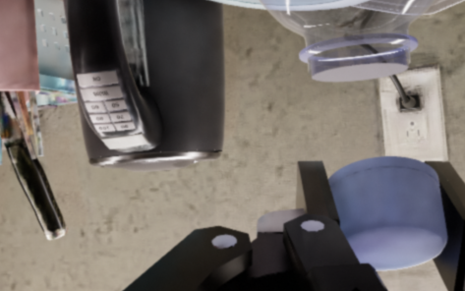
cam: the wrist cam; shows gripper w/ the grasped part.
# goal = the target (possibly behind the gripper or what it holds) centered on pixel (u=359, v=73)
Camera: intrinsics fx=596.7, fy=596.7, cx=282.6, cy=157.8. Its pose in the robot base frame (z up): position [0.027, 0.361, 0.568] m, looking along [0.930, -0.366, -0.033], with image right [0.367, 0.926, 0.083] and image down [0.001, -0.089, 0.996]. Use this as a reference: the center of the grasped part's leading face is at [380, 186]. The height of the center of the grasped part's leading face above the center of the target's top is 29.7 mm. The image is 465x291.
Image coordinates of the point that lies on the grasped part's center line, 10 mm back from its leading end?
[384, 219]
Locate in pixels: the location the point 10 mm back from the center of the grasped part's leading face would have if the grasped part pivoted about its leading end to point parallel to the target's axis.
[384, 223]
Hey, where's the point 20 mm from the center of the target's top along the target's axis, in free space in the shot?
[366, 150]
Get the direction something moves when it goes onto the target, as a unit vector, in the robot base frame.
[0.00, 0.00, -1.00]
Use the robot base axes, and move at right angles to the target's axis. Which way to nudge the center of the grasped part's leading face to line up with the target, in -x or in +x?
-x
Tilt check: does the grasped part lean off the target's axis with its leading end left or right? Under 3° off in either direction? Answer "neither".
neither
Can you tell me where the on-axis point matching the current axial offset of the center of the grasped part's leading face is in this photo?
[369, 187]
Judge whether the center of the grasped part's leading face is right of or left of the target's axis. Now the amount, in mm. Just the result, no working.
Right, 3.0 mm
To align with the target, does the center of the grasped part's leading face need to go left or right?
Left
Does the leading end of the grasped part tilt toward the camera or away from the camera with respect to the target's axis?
Away
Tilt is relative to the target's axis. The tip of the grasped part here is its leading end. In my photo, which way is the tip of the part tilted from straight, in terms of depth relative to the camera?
Away from the camera
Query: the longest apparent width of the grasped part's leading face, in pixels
114 px
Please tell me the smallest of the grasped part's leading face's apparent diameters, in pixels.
55 px
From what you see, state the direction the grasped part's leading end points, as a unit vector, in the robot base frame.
[0.49, -0.14, -0.86]
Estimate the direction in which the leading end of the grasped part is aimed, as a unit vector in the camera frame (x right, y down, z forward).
[-0.02, -0.85, 0.53]
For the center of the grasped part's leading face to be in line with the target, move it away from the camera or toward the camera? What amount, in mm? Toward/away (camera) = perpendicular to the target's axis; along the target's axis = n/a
Toward, 5.9 mm
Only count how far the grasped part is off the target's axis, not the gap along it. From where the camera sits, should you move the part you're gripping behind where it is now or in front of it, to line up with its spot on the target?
In front
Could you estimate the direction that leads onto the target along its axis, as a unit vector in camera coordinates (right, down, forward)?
[-0.08, -1.00, 0.03]
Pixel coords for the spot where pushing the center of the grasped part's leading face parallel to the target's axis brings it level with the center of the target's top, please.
[371, 75]
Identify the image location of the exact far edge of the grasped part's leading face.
[383, 211]
